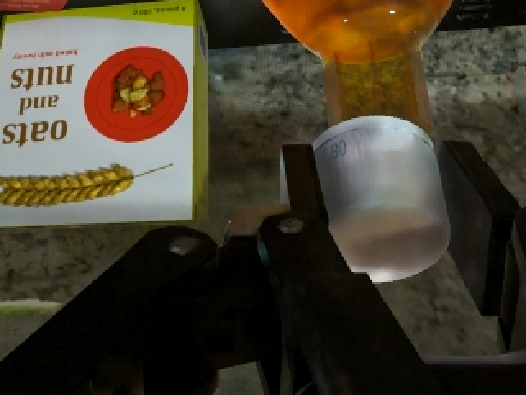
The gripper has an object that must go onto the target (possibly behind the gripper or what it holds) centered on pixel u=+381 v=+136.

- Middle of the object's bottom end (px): [369, 160]
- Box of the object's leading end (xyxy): [305, 116, 434, 200]
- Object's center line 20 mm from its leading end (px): [379, 229]
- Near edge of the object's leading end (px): [362, 115]
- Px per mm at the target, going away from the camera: 1.6
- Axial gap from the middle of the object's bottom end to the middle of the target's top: 7.4 mm
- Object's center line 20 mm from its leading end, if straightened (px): [381, 243]
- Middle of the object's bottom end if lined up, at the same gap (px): [385, 163]
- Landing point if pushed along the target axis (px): [365, 132]

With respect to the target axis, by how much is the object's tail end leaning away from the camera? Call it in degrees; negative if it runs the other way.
-19

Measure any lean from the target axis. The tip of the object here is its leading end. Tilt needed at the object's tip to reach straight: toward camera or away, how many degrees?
Toward, 19°

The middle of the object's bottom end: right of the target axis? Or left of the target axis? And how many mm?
Left, 3.8 mm

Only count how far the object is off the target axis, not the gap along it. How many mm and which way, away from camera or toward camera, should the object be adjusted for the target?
3.5 mm away from the camera.

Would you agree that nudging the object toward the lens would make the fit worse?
Yes
